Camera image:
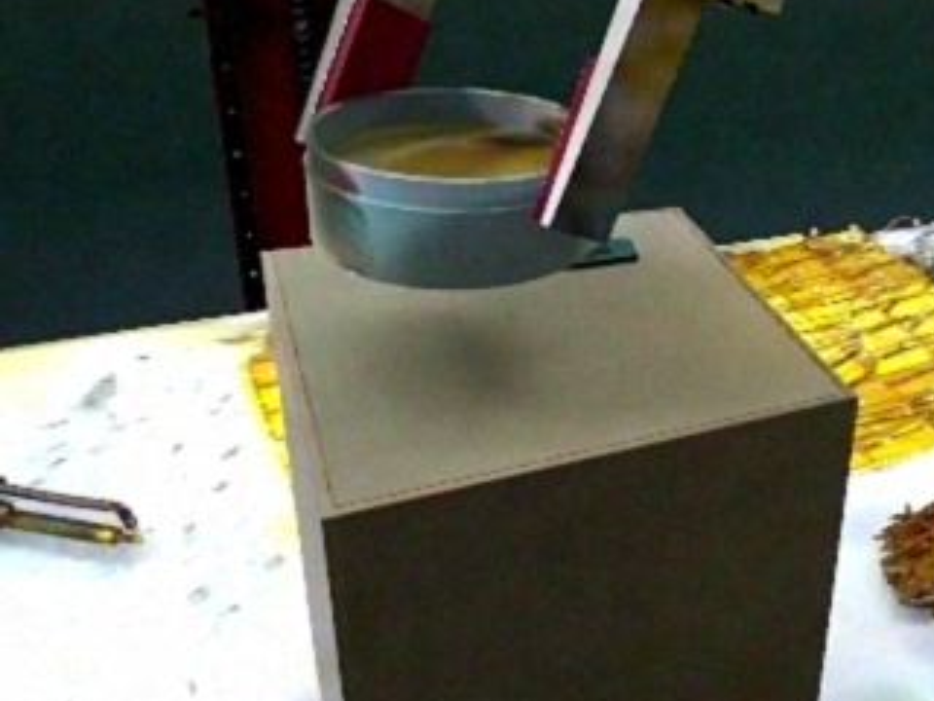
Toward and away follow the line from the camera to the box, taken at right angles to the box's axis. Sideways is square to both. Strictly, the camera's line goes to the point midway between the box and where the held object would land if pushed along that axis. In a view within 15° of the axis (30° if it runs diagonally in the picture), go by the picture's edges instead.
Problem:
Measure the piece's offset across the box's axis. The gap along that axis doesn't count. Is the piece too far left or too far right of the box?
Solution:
left

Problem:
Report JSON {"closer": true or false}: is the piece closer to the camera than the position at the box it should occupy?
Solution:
{"closer": true}

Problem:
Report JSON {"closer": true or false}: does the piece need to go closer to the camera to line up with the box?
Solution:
{"closer": false}

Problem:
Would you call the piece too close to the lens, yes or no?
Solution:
Yes
